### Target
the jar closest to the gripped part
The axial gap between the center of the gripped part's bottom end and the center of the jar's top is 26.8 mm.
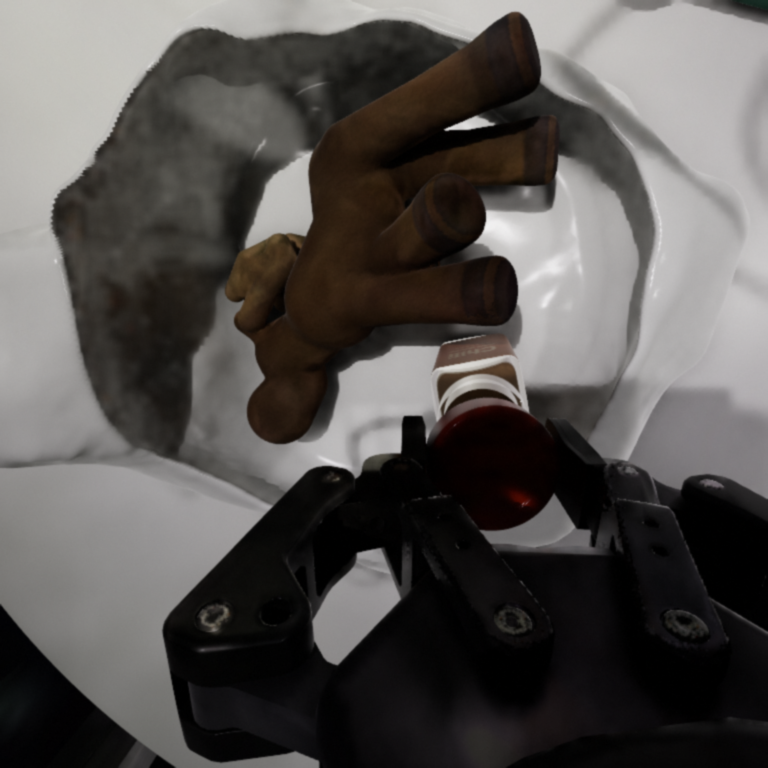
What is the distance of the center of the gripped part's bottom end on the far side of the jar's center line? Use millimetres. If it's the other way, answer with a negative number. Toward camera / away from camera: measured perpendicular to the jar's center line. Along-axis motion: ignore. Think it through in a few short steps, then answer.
Leading end at (485, 456), jar at (482, 426)
Gap along the axis ≈ 26.8 mm
Pushed straight on, it lands at (483, 430)
Its miss has a component of 4.5 px to the far side
Scale that way ≈ 2.24 px/mm
Offset = 4.5 / 2.24 = 2.0 mm
Answer: 2.0
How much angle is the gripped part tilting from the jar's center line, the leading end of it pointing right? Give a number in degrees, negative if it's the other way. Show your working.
Leading end at (485, 456)
10 mm back along its center line: (490, 465)
If it were straight, that would be at (486, 468)
The difference has a component of 4.7 px right
At about 3.0 px/mm, that's 4.7 / 3.0 = 1.6 mm
Its rear end leans asin(1.6 / 10) = 9° that way, so its leading end points left
Answer: -9
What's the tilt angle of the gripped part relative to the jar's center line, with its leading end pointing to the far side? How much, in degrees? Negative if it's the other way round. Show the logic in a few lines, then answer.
Leading end at (485, 456)
10 mm back along its center line: (490, 465)
If it were straight, that would be at (486, 468)
The difference has a component of 2.7 px to the near side
At about 2.7 px/mm, that's 2.7 / 2.7 = 1.0 mm
Its rear end leans asin(1.0 / 10) = 6° that way, so its leading end points to the far side
Answer: 6
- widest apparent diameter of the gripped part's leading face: 124 px
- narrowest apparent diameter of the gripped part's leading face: 115 px
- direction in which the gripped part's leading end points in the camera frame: [0.04, -0.15, 0.99]
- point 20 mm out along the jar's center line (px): (483, 444)
